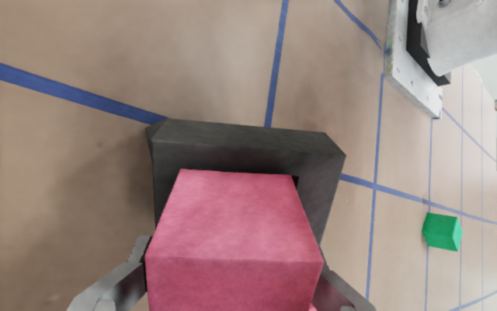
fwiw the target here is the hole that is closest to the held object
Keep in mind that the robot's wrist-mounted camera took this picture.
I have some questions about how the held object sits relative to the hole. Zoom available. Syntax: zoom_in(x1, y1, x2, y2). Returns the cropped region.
zoom_in(130, 90, 350, 310)
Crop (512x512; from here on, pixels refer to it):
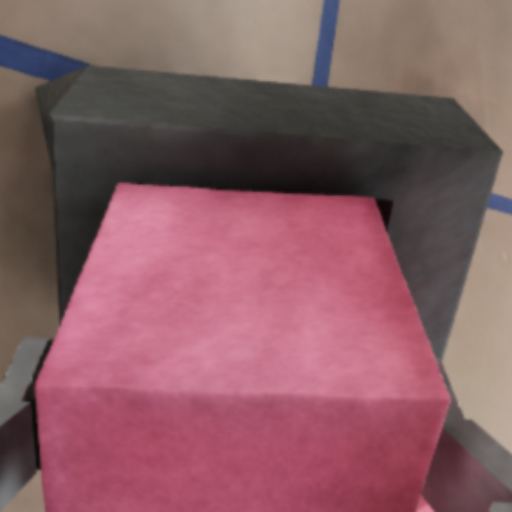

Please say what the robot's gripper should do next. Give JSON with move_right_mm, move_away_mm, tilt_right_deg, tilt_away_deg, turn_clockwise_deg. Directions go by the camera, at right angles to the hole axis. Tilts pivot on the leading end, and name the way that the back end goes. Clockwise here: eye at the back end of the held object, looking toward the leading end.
{"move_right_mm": 2.9, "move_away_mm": 3.8, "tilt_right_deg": 0, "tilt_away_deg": -1, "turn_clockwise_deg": 0}

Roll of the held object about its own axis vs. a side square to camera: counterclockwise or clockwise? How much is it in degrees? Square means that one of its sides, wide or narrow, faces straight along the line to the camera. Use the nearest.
4 degrees clockwise

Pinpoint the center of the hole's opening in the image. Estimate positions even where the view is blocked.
(247, 301)

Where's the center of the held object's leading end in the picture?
(236, 292)

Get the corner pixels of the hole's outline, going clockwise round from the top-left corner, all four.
(121, 180), (393, 200), (350, 399), (120, 389)

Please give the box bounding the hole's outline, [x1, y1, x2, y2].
[120, 180, 393, 399]

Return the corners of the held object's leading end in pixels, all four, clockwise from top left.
(112, 179), (374, 195), (336, 385), (115, 378)

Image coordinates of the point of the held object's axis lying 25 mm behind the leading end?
(235, 370)

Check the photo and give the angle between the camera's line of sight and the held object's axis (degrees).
39

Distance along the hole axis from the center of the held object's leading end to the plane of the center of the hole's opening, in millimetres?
2 mm

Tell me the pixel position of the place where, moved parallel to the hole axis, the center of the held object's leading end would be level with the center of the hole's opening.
(236, 288)

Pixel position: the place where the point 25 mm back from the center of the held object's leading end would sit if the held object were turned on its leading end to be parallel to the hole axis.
(234, 369)

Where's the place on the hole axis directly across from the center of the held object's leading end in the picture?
(248, 305)

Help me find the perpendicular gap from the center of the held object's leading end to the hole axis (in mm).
5
